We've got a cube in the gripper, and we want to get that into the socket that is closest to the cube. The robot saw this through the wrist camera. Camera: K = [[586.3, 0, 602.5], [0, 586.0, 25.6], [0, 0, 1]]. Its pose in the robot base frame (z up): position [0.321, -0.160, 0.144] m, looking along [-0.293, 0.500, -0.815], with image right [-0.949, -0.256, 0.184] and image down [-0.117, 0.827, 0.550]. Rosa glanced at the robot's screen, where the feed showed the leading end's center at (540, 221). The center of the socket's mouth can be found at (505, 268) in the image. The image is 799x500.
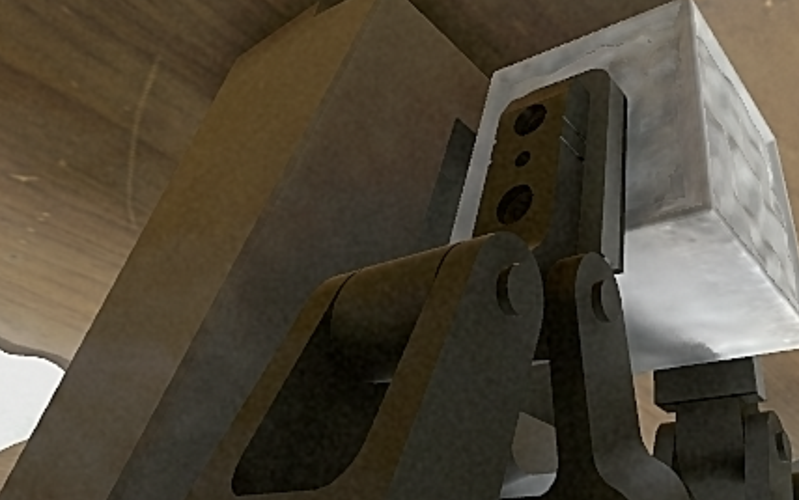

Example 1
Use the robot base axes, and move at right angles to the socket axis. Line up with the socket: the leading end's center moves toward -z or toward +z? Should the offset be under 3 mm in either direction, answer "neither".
+z
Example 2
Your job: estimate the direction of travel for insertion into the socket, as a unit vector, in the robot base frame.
[0.66, 0.69, -0.28]
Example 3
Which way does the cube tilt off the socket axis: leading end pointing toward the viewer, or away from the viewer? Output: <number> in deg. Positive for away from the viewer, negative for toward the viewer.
-1
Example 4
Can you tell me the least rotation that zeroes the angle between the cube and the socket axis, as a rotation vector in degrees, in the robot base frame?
[0, 0, 1]
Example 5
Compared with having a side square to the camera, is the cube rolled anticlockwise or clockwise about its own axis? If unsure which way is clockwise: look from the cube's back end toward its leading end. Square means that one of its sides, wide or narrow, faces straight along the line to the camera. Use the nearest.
Clockwise
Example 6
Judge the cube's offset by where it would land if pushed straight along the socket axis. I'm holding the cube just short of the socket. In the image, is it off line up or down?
up
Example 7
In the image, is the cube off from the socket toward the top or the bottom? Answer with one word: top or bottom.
top
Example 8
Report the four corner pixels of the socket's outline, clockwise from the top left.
(456, 116), (576, 222), (556, 428), (385, 345)
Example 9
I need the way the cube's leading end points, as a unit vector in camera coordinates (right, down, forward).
[-0.86, 0.34, 0.37]
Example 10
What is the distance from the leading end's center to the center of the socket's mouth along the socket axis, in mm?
12.3 mm
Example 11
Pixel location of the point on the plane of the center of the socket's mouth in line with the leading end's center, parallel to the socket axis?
(498, 232)
